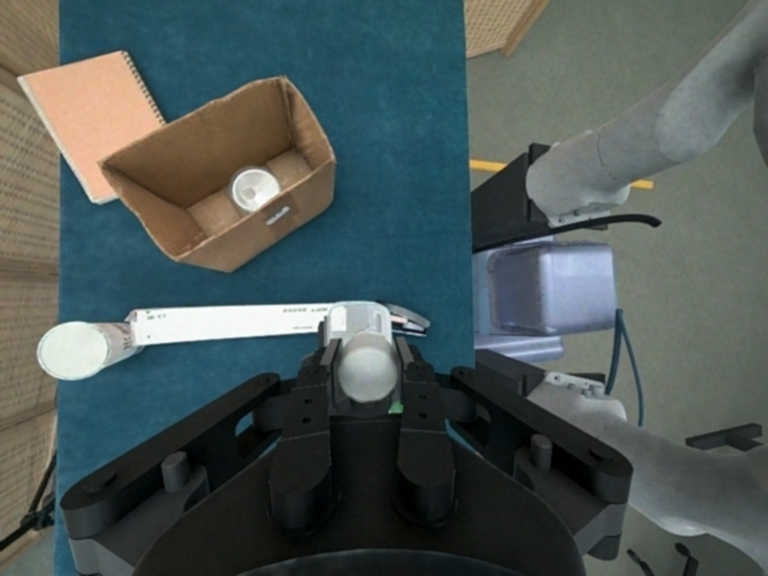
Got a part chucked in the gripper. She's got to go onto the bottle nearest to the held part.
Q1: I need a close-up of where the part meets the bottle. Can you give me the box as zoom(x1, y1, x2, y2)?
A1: zoom(320, 310, 420, 410)
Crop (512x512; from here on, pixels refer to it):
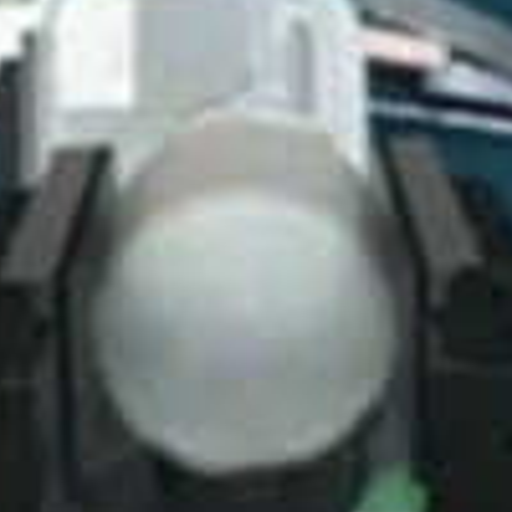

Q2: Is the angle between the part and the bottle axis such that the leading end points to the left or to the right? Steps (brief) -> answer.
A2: Leading end at [246, 250]
20 mm back along its center line: [244, 337]
If it were straight, that would be at [271, 300]
The difference has a component of 26.2 px to the left
At about 9.83 px/mm, that's 26.2 / 9.83 = 2.7 mm
Its rear end leans asin(2.7 / 20) = 8° that way, so its leading end points to the right
Answer: right

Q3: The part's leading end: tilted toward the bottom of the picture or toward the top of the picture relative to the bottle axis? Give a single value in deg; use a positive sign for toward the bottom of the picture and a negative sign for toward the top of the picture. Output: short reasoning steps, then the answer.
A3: Leading end at [246, 250]
20 mm back along its center line: [244, 337]
If it were straight, that would be at [271, 300]
The difference has a component of 37.0 px toward the bottom of the picture
At about 9.97 px/mm, that's 37.0 / 9.97 = 3.7 mm
Its rear end leans asin(3.7 / 20) = 11° that way, so its leading end points toward the top of the picture
Answer: -11

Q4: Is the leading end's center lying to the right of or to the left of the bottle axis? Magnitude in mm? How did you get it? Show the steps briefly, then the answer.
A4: Leading end at [246, 250], bottle at [263, 213]
Gap along the axis ≈ 18.6 mm
Pushed straight on, it lands at [227, 214]
Its miss has a component of 35.6 px to the left
Scale that way ≈ 7.6 px/mm
Offset = 35.6 / 7.6 = 4.7 mm
Answer: 4.7 mm left
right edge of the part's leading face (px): [384, 251]
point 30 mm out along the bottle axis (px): [302, 276]
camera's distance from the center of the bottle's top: 17.4 cm
